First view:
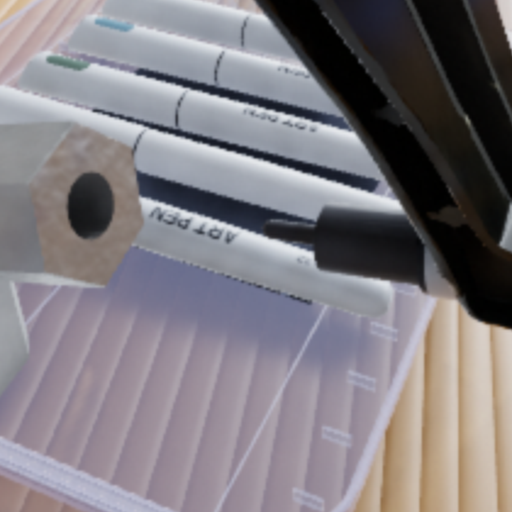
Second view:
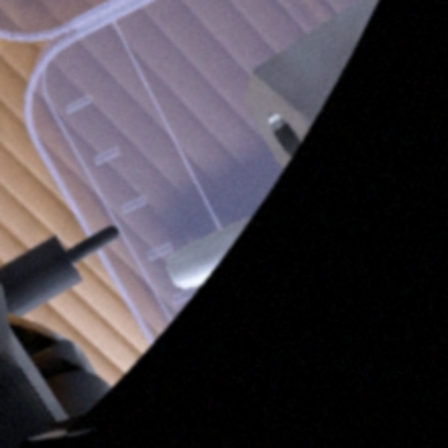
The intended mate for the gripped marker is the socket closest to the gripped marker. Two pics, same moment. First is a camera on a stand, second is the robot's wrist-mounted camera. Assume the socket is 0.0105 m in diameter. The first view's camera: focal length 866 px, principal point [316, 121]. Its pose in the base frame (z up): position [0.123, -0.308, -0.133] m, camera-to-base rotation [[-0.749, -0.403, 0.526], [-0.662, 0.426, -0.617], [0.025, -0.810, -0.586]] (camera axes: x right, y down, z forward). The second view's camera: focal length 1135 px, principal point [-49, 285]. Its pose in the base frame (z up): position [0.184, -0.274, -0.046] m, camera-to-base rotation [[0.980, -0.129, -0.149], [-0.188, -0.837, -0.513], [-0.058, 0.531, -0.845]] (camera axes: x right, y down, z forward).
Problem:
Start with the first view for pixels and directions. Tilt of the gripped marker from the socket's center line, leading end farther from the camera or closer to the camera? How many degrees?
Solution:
closer, 3.9°
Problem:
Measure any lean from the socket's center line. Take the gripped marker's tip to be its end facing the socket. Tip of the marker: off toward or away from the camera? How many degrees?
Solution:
Toward, 3.9°
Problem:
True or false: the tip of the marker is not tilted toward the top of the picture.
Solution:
False
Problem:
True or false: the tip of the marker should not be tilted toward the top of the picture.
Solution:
True
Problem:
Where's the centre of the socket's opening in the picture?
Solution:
[91, 205]
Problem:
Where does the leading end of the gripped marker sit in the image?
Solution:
[263, 228]
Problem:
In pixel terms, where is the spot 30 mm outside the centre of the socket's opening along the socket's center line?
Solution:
[256, 207]
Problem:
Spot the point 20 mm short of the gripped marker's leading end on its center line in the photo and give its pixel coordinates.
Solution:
[403, 245]
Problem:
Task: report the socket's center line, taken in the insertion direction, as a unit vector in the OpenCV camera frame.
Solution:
[-0.88, 0.04, 0.47]
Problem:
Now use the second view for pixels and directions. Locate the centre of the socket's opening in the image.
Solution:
[288, 139]
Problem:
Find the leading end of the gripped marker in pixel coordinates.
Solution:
[118, 229]
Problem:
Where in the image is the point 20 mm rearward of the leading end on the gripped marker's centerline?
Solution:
[16, 289]
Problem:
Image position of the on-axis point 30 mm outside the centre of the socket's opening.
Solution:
[137, 237]
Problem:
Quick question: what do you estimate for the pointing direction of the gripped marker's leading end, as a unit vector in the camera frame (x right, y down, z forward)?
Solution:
[0.85, -0.51, -0.12]
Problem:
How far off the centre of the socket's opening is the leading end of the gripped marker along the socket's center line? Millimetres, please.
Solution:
31.8 mm
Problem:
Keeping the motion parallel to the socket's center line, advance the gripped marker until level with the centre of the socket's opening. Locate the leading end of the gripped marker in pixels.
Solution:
[277, 124]
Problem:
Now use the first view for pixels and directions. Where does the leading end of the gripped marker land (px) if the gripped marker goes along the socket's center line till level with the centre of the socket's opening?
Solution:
[85, 224]
